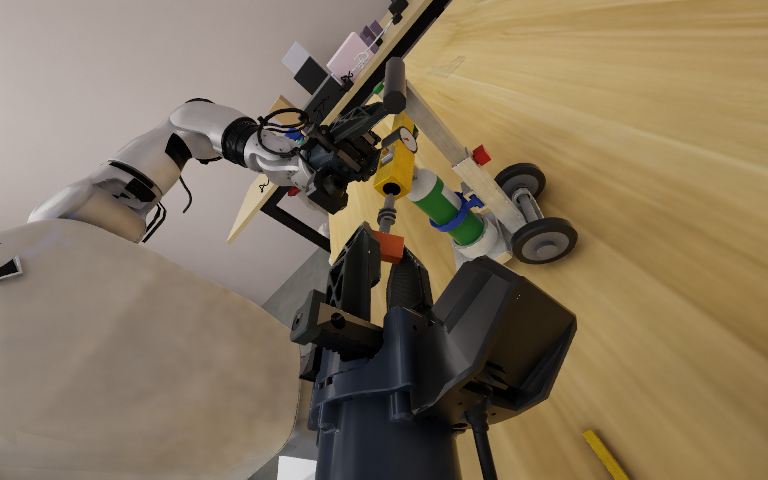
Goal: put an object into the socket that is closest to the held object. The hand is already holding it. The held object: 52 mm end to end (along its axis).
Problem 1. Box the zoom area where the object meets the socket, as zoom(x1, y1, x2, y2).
zoom(360, 150, 460, 250)
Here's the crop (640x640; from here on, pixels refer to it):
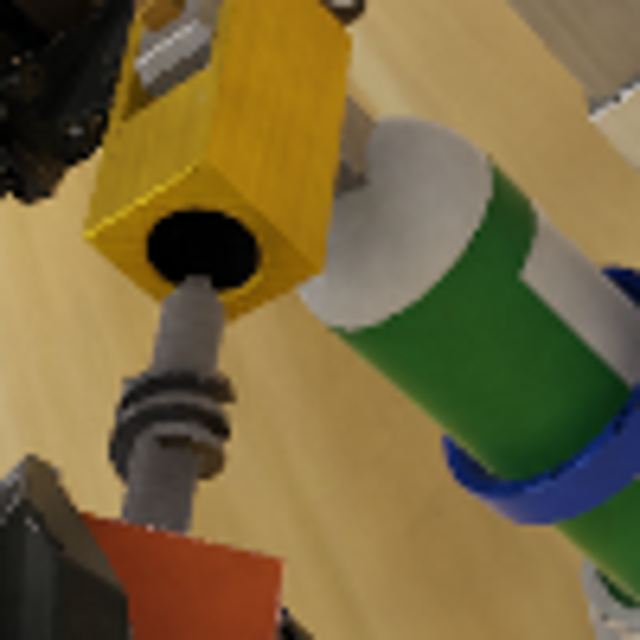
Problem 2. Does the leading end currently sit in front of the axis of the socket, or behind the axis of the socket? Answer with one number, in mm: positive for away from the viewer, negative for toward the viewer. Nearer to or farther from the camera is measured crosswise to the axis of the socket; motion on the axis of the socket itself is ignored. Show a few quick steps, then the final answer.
Leading end at (199, 282), socket at (201, 254)
Gap along the axis ≈ 6.1 mm
Pushed straight in, it lands at (206, 242)
Its miss has a component of 12.3 px toward the viewer
Scale that way ≈ 6.54 px/mm
Offset = 12.3 / 6.54 = 1.9 mm
Final answer: -1.9
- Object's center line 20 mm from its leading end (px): (173, 423)
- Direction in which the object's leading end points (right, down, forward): [0.15, -0.81, 0.57]
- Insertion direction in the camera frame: [0.14, -0.80, 0.58]
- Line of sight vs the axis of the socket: 45 degrees
